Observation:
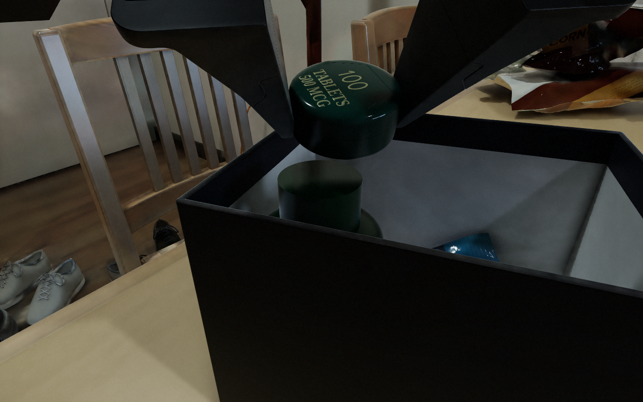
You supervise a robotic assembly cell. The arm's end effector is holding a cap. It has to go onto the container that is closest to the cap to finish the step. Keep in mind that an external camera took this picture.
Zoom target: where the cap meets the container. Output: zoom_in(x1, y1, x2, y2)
zoom_in(240, 40, 440, 240)
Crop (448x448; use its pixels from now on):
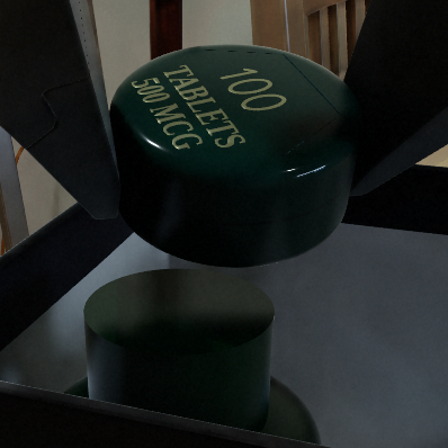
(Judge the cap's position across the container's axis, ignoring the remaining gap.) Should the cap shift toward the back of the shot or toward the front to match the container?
Toward the front
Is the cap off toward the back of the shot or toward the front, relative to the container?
Toward the back
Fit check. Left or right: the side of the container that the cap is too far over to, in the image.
Right
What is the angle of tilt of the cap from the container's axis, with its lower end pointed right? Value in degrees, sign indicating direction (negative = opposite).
-1
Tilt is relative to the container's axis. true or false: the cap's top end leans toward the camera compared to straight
true
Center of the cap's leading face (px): (230, 193)
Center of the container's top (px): (179, 307)
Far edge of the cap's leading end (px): (230, 129)
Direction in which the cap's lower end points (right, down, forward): [-0.01, 0.68, 0.74]
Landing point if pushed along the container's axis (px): (228, 266)
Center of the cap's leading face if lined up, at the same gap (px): (179, 229)
